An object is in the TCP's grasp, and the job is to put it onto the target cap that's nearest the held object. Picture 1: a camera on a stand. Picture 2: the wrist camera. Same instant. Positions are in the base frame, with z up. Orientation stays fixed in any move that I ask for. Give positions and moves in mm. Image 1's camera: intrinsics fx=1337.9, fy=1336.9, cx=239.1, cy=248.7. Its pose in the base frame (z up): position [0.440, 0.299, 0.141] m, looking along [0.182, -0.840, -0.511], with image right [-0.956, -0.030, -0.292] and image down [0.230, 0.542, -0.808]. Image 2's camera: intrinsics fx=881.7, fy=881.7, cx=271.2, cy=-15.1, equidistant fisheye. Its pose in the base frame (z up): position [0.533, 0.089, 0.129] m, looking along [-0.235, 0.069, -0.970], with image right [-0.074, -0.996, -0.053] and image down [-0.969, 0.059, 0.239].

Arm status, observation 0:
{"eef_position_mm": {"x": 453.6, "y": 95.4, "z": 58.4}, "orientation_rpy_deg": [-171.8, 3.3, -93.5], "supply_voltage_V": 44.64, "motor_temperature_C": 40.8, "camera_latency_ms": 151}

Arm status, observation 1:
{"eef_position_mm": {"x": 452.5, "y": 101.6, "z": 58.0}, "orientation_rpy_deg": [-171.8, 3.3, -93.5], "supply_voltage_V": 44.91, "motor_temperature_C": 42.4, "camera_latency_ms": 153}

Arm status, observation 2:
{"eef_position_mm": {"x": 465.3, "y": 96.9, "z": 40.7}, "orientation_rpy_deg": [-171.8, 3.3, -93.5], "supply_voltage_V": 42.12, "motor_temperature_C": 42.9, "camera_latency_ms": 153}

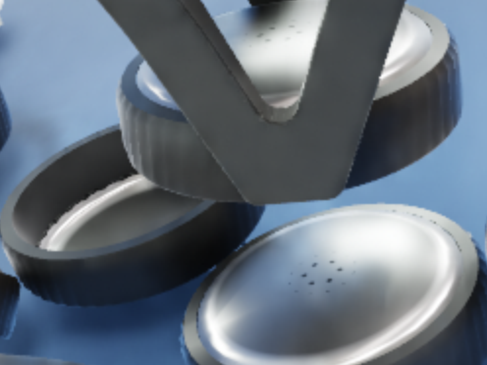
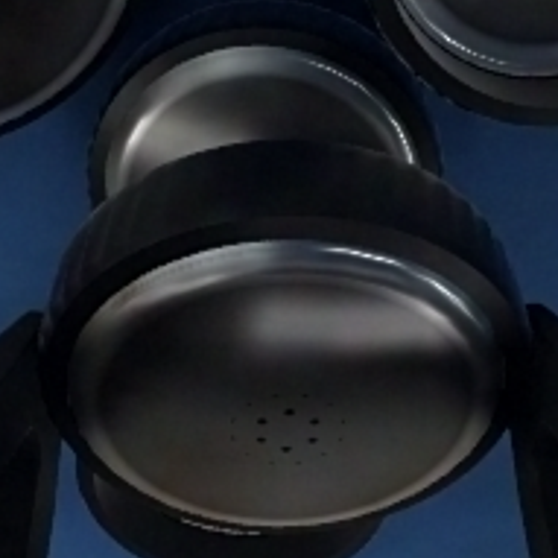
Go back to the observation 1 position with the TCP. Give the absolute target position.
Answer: {"x": 452.5, "y": 101.6, "z": 58.0}

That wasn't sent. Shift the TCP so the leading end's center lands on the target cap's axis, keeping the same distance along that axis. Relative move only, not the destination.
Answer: {"x": 2.6, "y": 4.4, "z": 0.0}
